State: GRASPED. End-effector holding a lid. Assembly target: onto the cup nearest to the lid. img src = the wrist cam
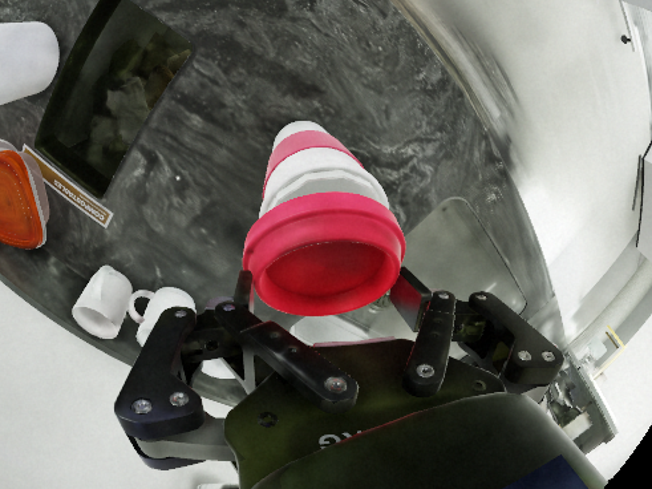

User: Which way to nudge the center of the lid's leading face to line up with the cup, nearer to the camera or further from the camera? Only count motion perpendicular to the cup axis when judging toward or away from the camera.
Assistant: further
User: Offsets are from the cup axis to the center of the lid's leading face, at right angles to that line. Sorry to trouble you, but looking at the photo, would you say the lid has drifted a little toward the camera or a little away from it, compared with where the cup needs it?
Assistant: toward
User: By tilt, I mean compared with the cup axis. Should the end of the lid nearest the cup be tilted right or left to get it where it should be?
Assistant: left
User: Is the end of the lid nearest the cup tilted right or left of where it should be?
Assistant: right
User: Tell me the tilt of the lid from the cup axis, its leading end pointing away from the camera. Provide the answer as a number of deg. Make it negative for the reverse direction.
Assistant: -13
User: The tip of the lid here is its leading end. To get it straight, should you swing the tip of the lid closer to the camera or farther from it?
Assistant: farther
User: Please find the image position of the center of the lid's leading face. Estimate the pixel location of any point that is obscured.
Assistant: [323, 251]
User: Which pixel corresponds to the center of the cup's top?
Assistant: [328, 233]
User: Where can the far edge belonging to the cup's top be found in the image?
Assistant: [339, 277]
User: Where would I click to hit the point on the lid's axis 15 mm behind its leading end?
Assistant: [326, 272]
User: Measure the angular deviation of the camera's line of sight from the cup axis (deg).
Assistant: 36 degrees
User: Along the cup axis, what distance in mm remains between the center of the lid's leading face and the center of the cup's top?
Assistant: 21.7 mm
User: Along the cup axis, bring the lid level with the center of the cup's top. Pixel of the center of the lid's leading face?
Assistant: [318, 230]
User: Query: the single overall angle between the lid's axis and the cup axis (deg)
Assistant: 14 degrees
